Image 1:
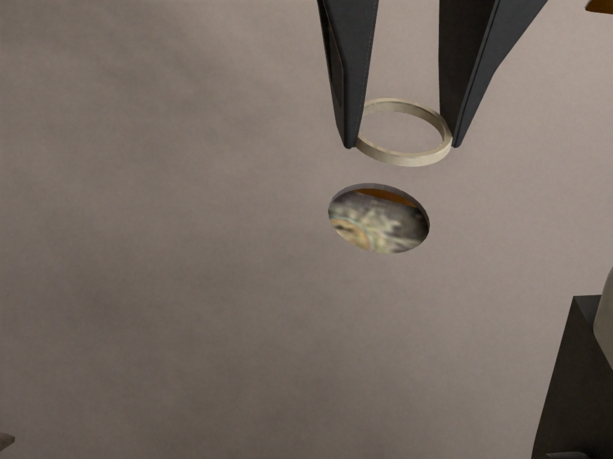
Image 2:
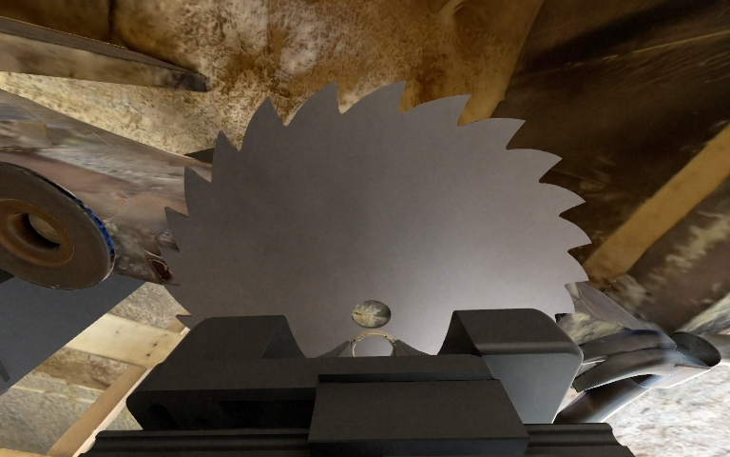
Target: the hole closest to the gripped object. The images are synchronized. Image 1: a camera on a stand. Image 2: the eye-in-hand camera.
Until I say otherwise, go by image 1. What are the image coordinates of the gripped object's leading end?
(398, 136)

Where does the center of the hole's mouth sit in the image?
(379, 217)

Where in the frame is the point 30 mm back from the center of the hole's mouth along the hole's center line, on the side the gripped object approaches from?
(398, 141)

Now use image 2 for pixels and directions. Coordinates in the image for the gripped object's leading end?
(373, 347)

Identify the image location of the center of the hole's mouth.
(371, 315)

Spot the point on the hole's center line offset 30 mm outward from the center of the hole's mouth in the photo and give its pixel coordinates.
(372, 351)

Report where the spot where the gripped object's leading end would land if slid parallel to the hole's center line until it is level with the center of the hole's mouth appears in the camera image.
(372, 312)

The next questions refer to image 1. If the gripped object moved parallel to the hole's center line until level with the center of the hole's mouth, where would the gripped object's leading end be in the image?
(379, 211)

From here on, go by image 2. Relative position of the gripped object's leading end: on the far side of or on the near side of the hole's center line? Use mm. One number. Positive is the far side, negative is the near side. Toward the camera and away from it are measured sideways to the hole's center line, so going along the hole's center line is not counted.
-2.7

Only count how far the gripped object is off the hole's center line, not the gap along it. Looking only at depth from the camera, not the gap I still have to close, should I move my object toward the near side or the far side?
Toward the far side.

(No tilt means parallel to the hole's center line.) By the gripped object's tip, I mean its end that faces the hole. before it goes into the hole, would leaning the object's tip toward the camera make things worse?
no

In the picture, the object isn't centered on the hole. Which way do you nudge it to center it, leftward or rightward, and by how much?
Leftward, 0.8 mm

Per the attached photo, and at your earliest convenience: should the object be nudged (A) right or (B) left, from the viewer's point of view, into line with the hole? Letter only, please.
B
